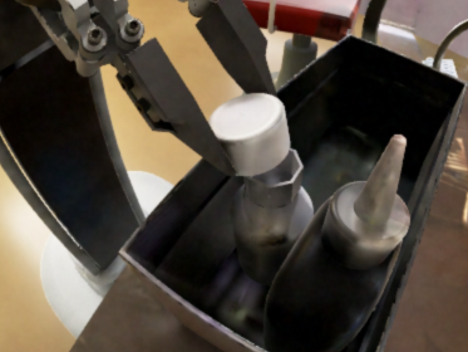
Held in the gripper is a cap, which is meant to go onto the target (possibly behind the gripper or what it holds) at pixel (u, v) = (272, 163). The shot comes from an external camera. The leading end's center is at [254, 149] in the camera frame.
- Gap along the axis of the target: 6.3 mm
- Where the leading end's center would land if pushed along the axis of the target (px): [254, 159]
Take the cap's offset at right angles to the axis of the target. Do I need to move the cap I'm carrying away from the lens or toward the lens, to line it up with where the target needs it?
I need to move it toward the lens.
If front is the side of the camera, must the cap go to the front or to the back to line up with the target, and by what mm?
To the front, 2.7 mm.
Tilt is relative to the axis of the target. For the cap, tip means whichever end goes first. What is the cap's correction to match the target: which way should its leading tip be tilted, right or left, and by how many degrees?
Left, 13 degrees
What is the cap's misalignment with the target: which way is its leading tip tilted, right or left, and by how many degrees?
Right, 13 degrees
